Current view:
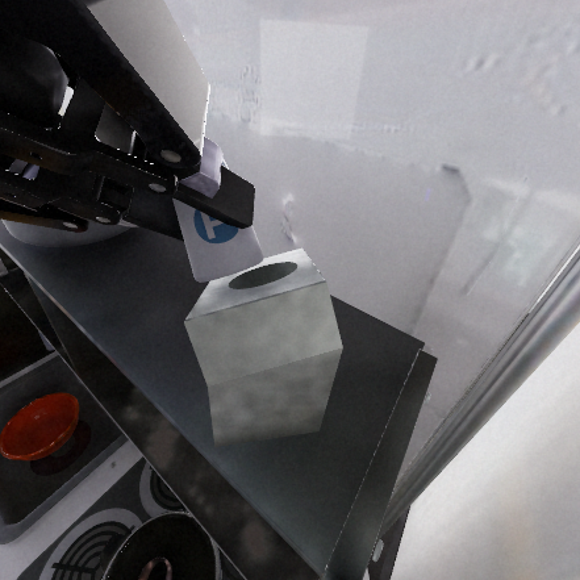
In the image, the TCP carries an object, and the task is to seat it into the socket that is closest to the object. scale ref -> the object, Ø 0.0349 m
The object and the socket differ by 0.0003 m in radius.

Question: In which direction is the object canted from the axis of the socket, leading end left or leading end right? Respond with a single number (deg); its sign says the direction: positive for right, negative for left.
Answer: 1
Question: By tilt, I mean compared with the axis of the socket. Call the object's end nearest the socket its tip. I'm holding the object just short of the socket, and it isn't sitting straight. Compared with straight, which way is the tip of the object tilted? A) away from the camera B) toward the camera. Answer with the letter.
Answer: B
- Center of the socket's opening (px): (263, 274)
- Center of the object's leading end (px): (231, 271)
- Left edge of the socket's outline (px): (228, 285)
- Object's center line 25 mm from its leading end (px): (215, 222)
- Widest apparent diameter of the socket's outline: 72 px
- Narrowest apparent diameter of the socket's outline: 18 px
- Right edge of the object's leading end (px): (264, 261)
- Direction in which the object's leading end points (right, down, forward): [0.30, 0.95, 0.09]
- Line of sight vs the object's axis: 85°
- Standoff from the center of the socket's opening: 5.5 mm
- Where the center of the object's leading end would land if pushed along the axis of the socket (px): (235, 282)
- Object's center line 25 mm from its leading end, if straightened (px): (216, 222)
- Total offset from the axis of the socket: 14.4 mm
